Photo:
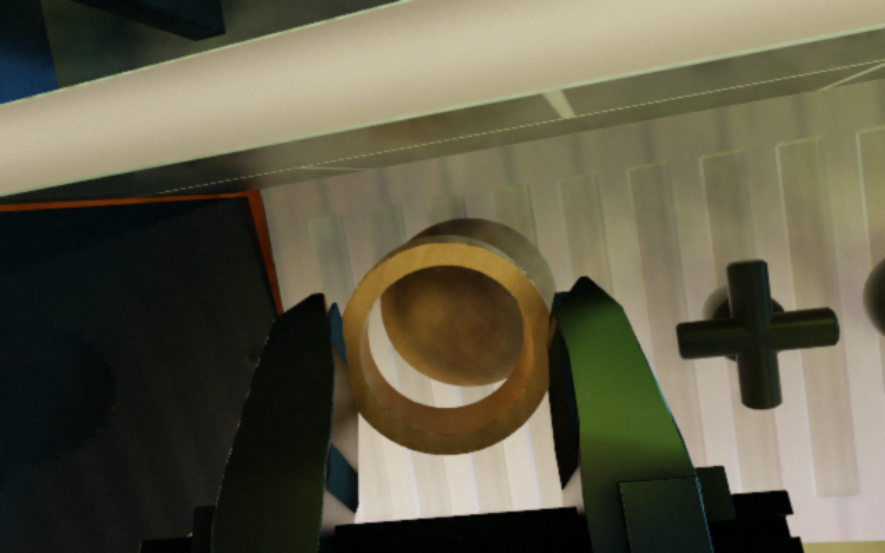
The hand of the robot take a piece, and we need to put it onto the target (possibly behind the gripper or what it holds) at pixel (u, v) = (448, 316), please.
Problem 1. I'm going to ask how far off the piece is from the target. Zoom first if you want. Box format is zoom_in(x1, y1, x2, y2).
zoom_in(320, 200, 580, 460)
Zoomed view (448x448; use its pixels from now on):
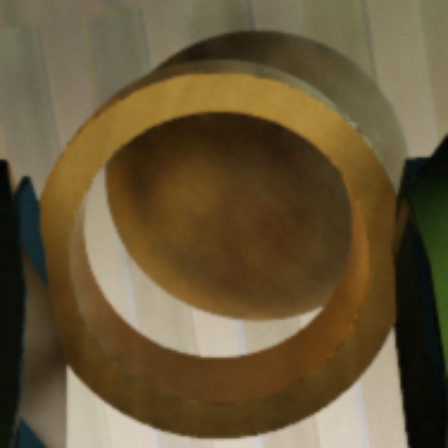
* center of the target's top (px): (222, 200)
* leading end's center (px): (218, 228)
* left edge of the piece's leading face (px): (48, 228)
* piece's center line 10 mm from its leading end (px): (218, 248)
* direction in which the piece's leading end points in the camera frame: [0.00, -0.14, 0.99]
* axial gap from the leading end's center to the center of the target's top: 4.6 mm
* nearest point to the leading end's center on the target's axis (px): (214, 208)
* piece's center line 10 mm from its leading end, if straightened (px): (198, 247)
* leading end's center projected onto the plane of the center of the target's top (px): (226, 220)

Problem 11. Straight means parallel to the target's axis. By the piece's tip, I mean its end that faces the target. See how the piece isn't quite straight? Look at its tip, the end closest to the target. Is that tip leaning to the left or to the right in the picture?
Left

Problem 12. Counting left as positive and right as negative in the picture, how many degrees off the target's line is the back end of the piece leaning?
-13°

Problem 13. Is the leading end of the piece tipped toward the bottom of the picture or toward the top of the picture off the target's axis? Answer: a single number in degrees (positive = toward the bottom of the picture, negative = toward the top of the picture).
0

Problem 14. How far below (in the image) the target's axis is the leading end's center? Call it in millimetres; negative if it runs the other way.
2.5

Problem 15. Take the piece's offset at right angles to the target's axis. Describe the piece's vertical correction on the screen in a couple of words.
Move it up
